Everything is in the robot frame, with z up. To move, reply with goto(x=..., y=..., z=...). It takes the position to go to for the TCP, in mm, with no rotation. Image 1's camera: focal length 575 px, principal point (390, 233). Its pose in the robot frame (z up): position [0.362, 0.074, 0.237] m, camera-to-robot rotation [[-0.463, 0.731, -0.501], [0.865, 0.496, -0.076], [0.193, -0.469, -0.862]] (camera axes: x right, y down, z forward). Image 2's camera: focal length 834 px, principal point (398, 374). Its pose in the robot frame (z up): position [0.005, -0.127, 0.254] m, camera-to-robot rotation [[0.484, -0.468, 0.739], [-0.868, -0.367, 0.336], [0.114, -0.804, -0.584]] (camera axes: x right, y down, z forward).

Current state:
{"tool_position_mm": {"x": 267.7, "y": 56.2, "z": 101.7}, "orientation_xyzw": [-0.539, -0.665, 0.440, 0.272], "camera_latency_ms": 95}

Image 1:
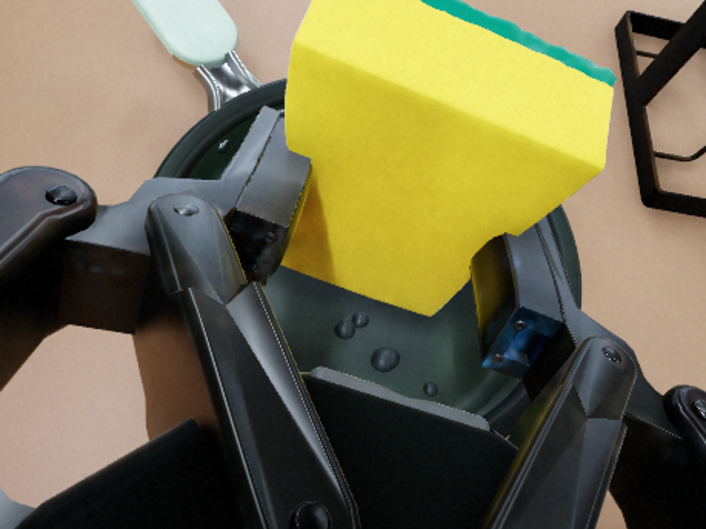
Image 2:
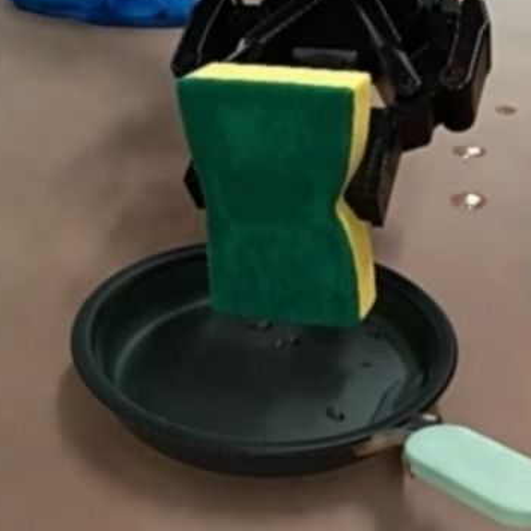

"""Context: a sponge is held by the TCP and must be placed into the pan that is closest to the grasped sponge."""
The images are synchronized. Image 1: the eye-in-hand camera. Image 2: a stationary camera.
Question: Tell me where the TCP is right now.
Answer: {"x": 267.7, "y": 56.2, "z": 101.7}
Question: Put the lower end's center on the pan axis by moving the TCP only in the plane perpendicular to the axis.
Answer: goto(x=256.9, y=55.1, z=101.7)
